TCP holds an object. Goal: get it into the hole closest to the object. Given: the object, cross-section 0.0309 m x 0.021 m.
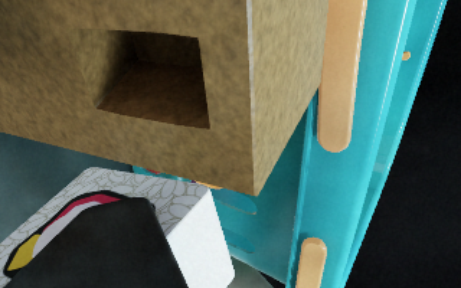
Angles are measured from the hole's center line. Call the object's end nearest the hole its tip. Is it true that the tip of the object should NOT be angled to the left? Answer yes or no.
no
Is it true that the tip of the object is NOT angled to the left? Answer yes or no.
yes
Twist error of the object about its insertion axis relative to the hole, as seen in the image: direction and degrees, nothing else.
counterclockwise 13°
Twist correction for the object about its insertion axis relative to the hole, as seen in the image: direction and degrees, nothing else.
clockwise 13°
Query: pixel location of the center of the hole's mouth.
(137,79)
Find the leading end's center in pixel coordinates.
(160,215)
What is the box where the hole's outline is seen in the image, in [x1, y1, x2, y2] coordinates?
[64, 27, 210, 131]
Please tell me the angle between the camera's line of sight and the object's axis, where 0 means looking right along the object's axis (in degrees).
59
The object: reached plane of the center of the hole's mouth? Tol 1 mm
No
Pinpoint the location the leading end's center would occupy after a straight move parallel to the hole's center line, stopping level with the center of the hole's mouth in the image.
(215,132)
